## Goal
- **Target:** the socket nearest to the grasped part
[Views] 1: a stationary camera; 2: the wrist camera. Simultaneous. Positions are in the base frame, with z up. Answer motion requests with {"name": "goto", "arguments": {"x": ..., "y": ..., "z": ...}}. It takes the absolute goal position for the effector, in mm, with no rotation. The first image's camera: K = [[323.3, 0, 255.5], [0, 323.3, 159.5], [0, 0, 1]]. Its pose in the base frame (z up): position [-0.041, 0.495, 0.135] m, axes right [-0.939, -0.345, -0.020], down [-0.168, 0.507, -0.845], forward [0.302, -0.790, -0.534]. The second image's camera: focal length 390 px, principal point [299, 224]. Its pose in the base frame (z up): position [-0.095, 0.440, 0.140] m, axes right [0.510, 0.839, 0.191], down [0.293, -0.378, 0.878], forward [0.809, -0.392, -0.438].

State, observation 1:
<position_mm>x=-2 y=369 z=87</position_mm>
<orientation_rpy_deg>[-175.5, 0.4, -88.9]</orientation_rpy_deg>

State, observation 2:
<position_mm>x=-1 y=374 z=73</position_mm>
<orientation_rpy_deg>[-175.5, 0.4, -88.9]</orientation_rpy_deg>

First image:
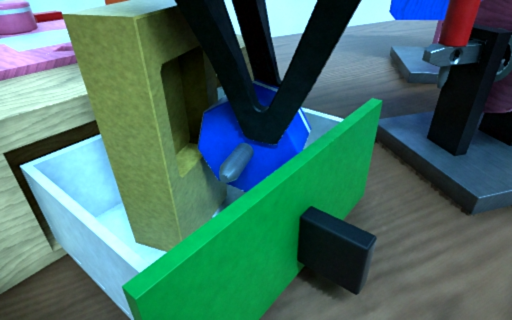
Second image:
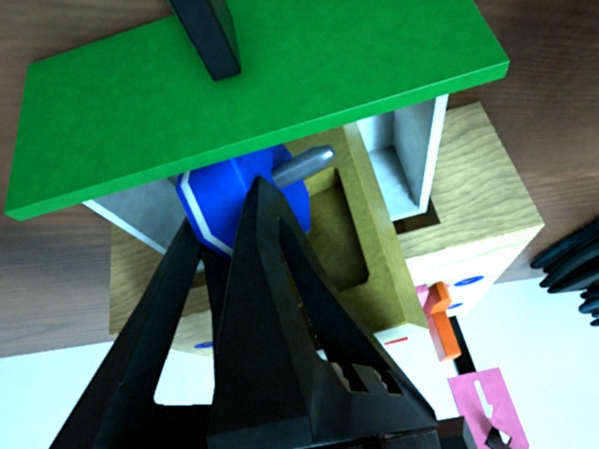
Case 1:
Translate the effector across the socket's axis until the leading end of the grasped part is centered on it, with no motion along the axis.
{"name": "goto", "arguments": {"x": -1, "y": 385, "z": 81}}
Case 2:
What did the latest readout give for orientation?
[-175.5, 0.4, -88.9]
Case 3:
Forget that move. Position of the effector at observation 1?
x=-2 y=369 z=87
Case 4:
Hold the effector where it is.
{"name": "goto", "arguments": {"x": -1, "y": 374, "z": 73}}
